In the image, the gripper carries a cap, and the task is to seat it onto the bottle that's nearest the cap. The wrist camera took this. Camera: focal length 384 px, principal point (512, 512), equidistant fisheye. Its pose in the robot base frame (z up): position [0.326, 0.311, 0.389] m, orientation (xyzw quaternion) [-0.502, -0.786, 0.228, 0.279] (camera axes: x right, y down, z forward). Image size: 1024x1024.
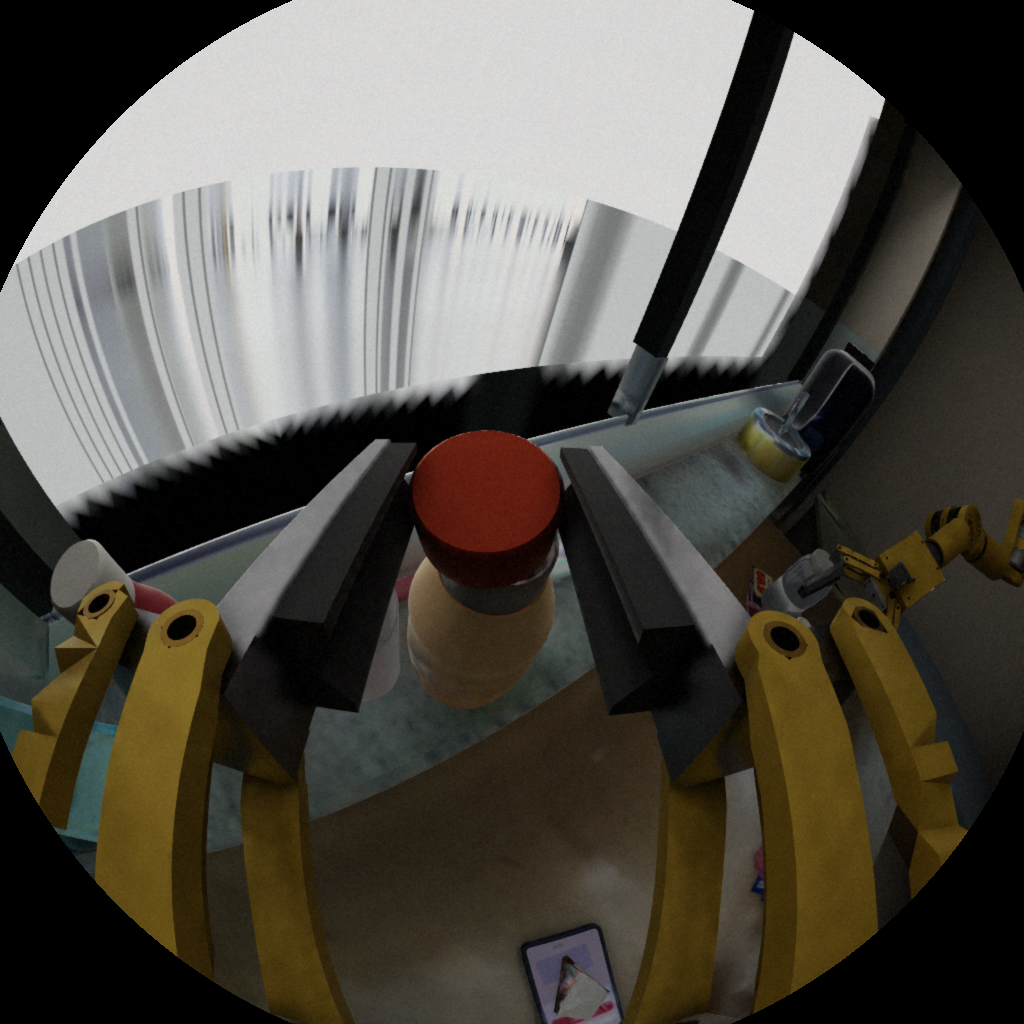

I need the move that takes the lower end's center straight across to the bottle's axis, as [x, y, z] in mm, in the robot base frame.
[-2.0, 5.3, 0.0]
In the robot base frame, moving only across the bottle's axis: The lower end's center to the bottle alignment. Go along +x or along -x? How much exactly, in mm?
2.0 mm -x
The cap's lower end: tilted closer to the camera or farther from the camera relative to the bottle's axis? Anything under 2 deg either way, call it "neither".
Farther
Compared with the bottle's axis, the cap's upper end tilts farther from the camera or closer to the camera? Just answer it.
Closer
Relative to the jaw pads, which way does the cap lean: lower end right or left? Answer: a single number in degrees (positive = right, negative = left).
+1
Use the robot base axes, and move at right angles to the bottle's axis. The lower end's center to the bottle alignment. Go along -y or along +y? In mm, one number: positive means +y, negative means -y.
+5.3
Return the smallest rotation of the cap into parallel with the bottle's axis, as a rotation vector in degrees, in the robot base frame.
[-5, -12, 0]
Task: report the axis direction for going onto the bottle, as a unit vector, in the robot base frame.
[0.00, 0.00, -1.00]
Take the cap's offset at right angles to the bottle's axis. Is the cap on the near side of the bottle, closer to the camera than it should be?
Yes
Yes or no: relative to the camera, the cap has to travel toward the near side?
No
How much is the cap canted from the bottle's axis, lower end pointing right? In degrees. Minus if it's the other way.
+7
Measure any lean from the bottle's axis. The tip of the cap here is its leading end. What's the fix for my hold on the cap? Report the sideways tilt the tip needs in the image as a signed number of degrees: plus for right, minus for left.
-7°
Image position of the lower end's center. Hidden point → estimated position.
(486, 524)
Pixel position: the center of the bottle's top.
(502, 536)
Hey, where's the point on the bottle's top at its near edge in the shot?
(489, 586)
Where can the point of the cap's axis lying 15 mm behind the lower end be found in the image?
(486, 495)
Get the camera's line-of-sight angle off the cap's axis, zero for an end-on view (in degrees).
29
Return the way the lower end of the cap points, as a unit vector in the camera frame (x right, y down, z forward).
[-0.05, 0.52, 0.85]
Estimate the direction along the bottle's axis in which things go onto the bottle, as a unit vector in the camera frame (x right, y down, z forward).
[-0.21, 0.64, 0.74]
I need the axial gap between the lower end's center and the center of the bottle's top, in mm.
5.0
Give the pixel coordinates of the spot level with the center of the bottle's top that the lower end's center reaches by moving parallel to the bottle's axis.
(484, 534)
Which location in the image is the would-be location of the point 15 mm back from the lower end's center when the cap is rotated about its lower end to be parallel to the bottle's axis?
(496, 489)
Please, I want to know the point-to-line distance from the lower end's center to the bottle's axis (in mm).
5.7
